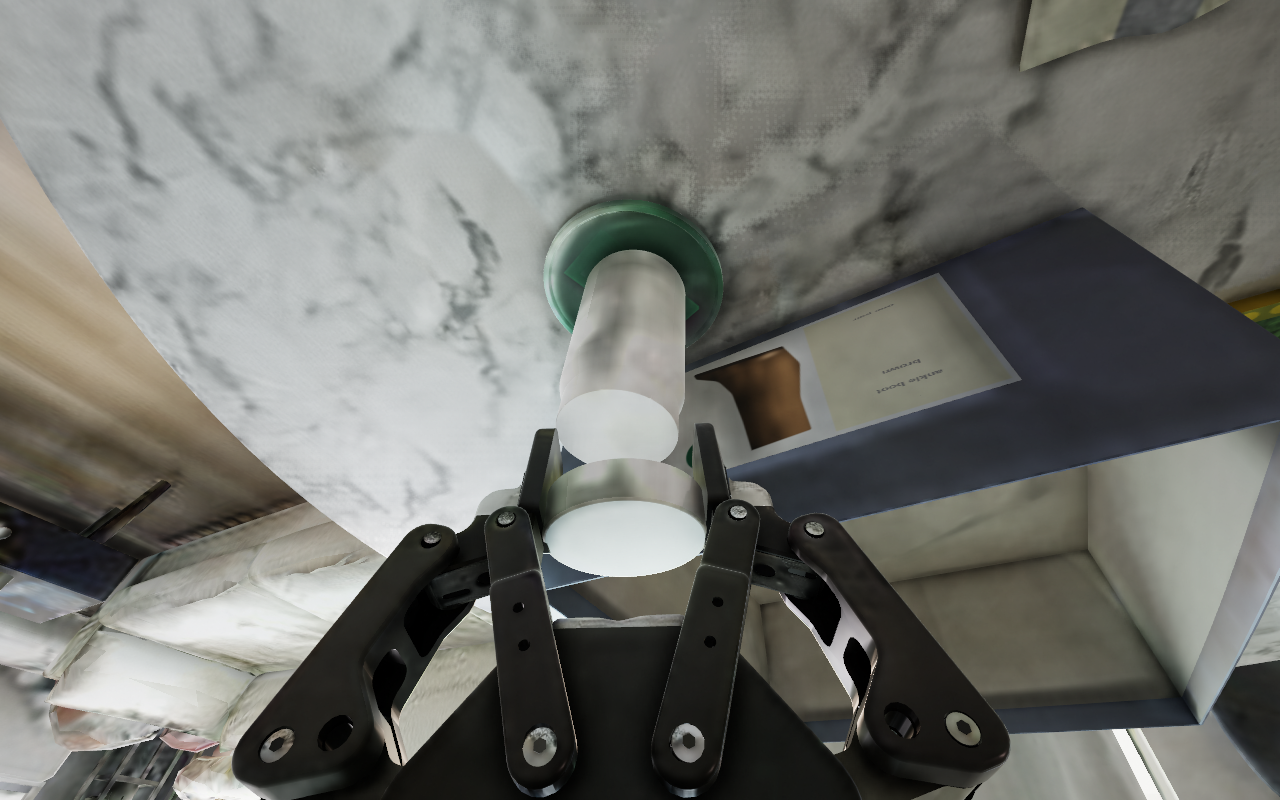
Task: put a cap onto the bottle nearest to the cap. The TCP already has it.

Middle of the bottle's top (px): x=616, y=433
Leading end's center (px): x=625, y=504
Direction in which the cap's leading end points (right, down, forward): [-0.02, -0.73, 0.68]
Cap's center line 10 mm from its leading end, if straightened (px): x=622, y=532
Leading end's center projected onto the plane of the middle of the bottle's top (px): x=632, y=438
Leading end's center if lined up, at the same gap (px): x=607, y=499

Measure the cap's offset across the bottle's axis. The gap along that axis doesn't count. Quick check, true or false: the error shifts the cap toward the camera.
False

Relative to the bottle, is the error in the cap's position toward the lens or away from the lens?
Away from the lens

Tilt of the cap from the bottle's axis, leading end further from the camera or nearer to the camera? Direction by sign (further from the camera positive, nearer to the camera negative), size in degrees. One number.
-1.8

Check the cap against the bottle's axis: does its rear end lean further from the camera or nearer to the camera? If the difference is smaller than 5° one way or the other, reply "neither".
neither

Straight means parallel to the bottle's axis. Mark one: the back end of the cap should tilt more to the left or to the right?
left
